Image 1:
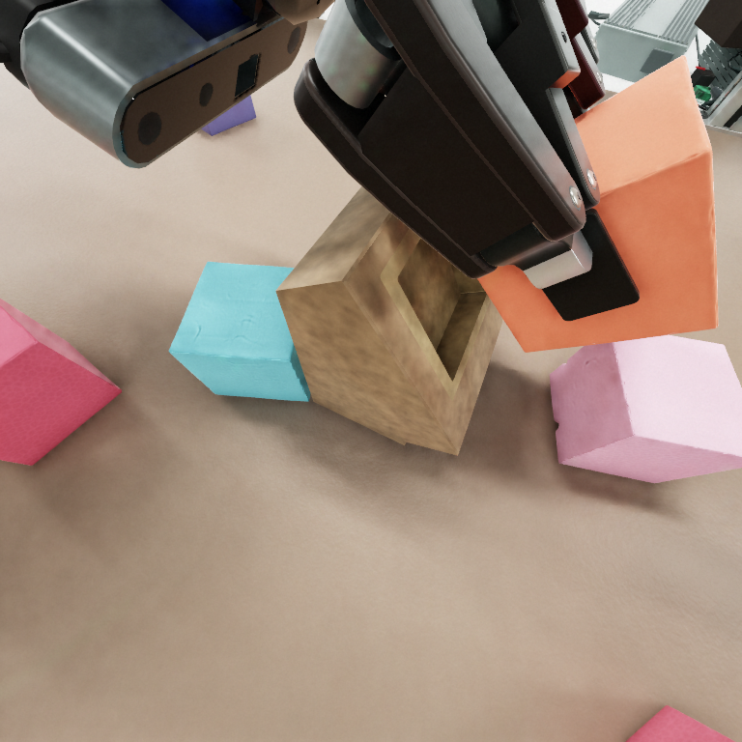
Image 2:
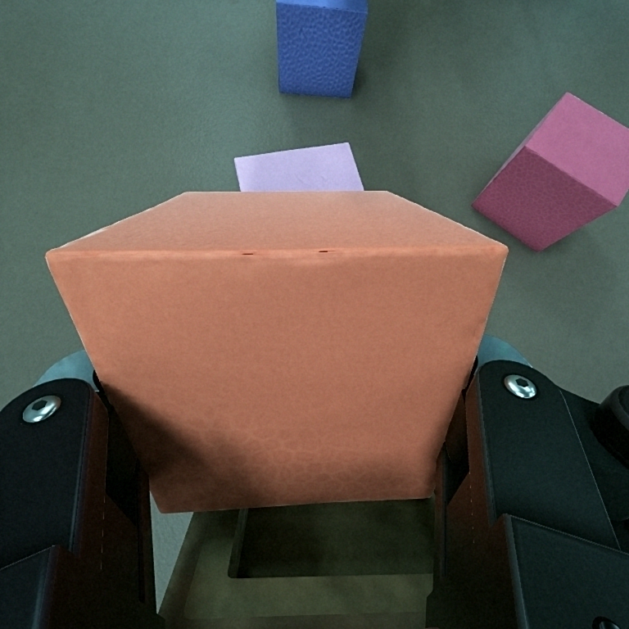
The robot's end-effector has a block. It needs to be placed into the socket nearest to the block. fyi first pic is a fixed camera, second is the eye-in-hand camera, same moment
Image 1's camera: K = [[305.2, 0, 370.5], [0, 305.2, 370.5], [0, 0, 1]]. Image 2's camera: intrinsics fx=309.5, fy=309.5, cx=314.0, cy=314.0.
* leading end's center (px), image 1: (508, 262)
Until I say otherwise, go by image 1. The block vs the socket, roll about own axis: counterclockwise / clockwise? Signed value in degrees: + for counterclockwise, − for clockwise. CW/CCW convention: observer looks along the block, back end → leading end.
1
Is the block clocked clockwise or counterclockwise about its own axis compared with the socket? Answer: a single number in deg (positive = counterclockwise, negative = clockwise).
1
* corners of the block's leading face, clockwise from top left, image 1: (493, 165), (539, 269), (522, 357), (459, 251)
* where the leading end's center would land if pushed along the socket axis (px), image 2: (295, 457)
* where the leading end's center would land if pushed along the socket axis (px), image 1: (467, 267)
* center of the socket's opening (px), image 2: (351, 466)
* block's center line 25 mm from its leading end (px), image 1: (571, 240)
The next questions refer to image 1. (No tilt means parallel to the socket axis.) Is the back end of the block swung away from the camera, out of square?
No
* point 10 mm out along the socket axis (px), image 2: (354, 440)
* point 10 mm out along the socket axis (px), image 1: (475, 284)
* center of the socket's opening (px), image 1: (453, 286)
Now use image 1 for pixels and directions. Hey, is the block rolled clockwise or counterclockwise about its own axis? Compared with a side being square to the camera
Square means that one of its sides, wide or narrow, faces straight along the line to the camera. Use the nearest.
counterclockwise
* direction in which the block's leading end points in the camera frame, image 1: [-0.68, 0.09, 0.72]
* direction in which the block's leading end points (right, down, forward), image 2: [0.00, 0.87, 0.49]
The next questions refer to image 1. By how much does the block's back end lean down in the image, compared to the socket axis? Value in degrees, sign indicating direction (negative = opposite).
-12
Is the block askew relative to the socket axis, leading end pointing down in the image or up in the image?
down
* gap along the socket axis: 19.0 mm
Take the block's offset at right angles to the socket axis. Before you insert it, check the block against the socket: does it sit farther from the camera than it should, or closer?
Farther
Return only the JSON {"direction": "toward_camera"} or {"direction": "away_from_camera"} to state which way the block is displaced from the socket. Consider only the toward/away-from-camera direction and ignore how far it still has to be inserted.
{"direction": "away_from_camera"}
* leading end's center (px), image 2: (297, 407)
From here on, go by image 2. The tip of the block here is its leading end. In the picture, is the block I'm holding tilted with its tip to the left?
No
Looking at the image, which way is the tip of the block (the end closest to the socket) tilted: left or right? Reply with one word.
right
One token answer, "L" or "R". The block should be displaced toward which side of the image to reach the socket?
R
